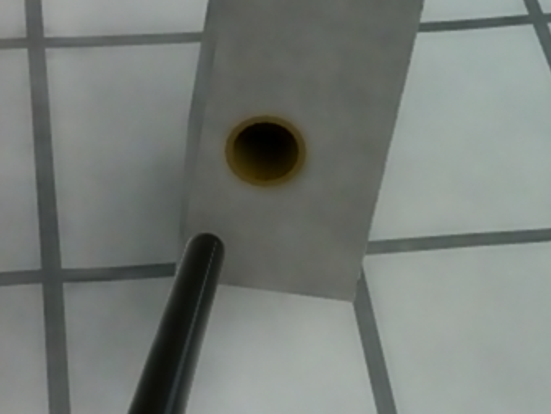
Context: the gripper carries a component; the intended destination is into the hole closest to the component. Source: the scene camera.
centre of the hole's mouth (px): (265, 151)
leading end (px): (207, 245)
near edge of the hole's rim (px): (266, 121)
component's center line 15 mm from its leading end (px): (184, 323)
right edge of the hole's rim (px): (299, 152)
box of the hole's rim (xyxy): [231, 121, 299, 181]
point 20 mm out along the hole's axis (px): (267, 248)
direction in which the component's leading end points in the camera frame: [-0.03, -0.48, 0.87]
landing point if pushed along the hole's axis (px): (208, 218)
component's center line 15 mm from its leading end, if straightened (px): (203, 325)

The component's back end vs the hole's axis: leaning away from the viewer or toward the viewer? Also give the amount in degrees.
1 degree toward

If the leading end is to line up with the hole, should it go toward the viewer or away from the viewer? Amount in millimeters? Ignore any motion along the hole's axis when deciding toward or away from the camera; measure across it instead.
8.2 mm toward

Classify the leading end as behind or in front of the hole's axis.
behind

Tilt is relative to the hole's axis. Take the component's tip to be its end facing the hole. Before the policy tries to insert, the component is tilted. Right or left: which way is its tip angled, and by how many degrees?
Right, 7 degrees
